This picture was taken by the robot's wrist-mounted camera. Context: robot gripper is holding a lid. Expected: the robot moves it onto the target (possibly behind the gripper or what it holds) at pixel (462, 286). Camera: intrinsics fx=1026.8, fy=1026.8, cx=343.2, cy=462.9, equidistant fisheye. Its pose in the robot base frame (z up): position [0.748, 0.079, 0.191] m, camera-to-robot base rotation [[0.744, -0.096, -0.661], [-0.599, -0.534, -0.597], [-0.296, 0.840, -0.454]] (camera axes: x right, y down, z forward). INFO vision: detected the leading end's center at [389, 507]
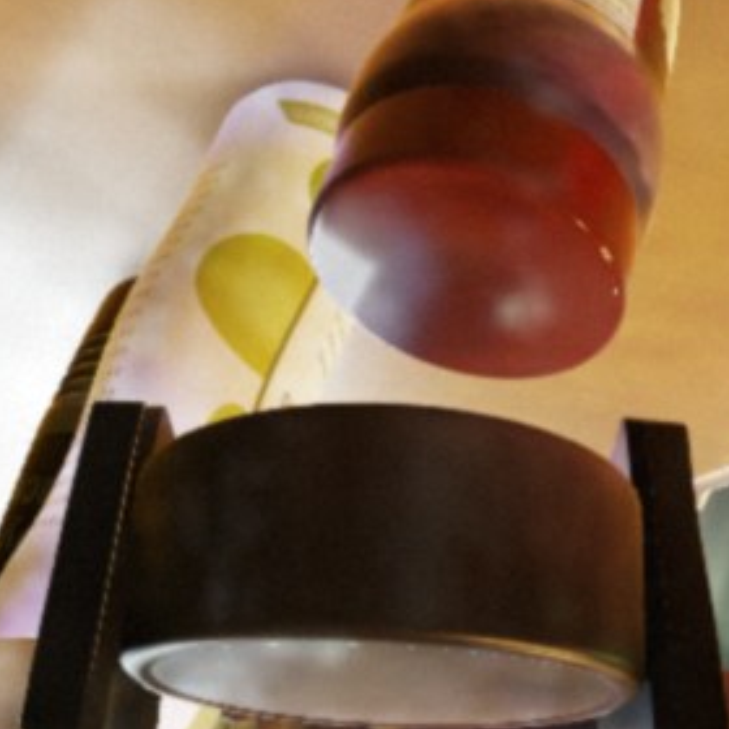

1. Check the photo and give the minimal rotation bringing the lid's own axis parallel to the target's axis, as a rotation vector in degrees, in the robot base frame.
[-14, -7, 0]

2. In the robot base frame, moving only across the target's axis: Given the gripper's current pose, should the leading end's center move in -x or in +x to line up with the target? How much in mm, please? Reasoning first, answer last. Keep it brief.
Move right ≈ 0.3 mm, along [0.72, -0.70, 0.00]
Move away from the camera ≈ 7.2 mm, along [-0.70, -0.72, 0.00]
x: 0.3 × 0.72 + 7.2 × -0.7 = -4.8 mm
Final answer: 4.8 mm -x

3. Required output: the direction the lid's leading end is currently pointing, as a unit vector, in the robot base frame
[-0.12, 0.24, -0.96]

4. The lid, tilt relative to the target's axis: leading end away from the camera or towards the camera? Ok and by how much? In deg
5 deg towards

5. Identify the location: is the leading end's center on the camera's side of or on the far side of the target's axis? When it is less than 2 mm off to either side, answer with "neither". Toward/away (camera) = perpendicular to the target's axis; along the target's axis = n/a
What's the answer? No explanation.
Camera's side

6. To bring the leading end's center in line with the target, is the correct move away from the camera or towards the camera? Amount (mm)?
7.2 mm away

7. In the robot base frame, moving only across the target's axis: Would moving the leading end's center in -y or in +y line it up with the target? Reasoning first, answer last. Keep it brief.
Move right ≈ 0.3 mm, along [0.72, -0.70, 0.00]
Move away from the camera ≈ 7.2 mm, along [-0.70, -0.72, 0.00]
y: 0.3 × -0.7 + 7.2 × -0.72 = -5.4 mm
Final answer: -y

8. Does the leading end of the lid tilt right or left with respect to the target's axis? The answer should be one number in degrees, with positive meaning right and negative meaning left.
-15

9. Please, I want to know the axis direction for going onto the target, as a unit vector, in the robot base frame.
[0.00, 0.00, -1.00]

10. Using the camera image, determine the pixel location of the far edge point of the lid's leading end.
[363, 575]

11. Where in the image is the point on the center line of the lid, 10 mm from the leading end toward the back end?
[385, 605]

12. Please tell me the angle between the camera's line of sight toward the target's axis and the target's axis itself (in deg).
52

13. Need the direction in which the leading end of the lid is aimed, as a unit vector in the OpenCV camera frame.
[0.05, -0.93, 0.38]

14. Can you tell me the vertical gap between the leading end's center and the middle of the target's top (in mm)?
35.0

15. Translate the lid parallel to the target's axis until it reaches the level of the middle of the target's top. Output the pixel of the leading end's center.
[470, 249]

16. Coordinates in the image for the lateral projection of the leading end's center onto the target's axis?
[383, 536]

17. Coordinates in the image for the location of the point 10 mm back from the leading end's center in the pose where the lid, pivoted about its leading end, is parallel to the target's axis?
[360, 597]

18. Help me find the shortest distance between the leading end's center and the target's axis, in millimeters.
7.2
